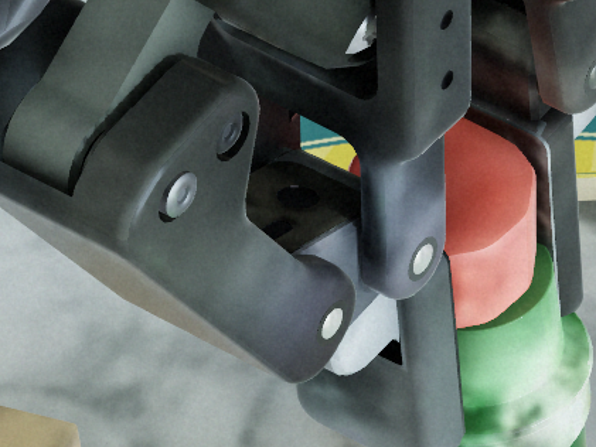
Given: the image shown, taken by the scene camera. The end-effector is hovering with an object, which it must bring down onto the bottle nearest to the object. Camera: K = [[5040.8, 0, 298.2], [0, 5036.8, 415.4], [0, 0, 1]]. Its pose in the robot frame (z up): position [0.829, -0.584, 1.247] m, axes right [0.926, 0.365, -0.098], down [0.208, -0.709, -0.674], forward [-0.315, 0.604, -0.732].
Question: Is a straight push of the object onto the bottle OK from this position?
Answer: No. Tilt the object's top 4° to the left and 4° further from the camera, pivoting on its lower end. Shift the object 3.6 mm to the right. Then guide it straight on.
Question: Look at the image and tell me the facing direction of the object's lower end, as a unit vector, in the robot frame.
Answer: [-0.09, 0.04, -1.00]
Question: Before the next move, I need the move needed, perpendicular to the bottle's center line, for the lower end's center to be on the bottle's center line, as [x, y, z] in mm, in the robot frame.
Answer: [3.4, 1.0, 0.0]
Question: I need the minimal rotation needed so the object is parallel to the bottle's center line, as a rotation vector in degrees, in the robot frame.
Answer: [-2, -5, 0]
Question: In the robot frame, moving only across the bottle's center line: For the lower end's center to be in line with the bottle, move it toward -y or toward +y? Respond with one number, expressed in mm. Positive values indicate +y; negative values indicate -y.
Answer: 1.0
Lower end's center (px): (441, 259)
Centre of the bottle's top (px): (471, 272)
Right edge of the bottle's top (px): (553, 263)
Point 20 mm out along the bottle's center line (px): (459, 158)
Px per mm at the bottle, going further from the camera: 5.7
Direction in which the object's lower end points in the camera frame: [0.03, 0.62, 0.78]
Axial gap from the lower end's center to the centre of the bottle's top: 2.4 mm
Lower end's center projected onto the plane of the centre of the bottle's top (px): (442, 273)
